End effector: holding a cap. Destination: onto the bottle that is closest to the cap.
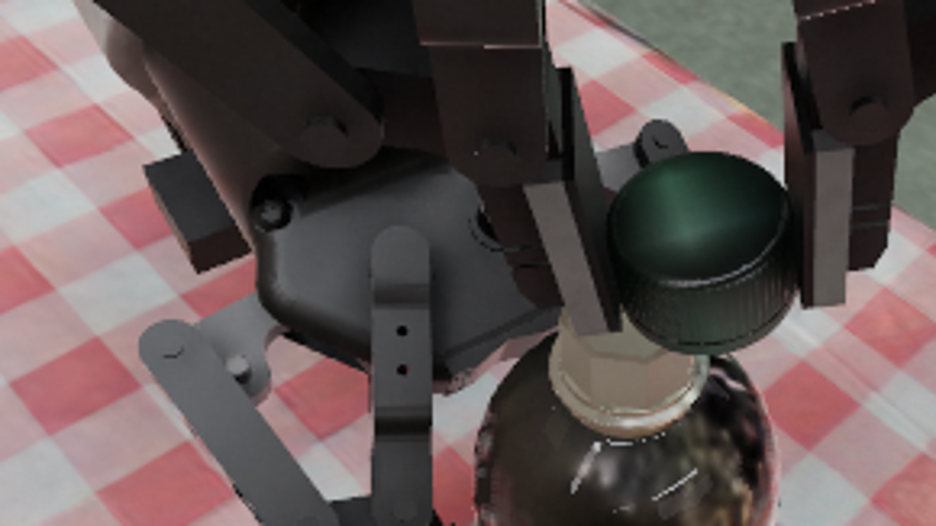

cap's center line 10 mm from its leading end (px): (703,245)
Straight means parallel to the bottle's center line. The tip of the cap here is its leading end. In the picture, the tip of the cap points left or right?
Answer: right
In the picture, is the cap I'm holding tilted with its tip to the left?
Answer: No
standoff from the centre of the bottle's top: 8.3 mm
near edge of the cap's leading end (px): (707,357)
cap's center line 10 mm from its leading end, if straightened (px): (713,241)
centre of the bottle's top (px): (630,309)
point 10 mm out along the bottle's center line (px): (631,269)
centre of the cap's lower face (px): (709,283)
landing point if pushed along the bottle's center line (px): (705,315)
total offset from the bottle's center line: 12.9 mm
